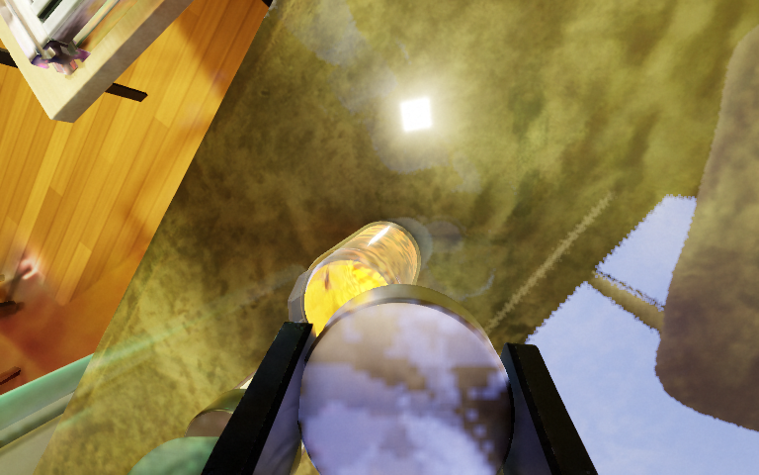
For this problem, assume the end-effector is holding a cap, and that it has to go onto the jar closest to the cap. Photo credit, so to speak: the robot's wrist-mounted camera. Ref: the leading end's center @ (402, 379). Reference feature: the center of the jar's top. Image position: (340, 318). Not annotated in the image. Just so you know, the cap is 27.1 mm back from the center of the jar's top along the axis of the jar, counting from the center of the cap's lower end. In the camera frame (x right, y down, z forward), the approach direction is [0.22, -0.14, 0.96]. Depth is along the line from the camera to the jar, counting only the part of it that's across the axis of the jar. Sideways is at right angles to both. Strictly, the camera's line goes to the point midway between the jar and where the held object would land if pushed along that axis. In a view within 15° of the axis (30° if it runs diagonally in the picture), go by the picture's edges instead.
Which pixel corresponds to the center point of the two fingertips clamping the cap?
(401, 353)
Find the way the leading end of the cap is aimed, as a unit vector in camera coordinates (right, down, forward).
[0.13, 0.00, 0.99]
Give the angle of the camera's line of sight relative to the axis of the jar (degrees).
30°
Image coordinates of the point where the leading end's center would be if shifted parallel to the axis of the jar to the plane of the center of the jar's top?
(415, 332)
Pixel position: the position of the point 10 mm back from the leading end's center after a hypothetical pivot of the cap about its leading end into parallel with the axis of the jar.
(395, 406)
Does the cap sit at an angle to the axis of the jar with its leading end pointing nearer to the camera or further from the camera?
Further
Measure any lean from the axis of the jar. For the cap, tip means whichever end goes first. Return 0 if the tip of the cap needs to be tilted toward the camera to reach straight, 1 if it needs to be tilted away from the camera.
0
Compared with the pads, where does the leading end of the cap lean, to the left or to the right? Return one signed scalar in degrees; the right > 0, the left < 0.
4
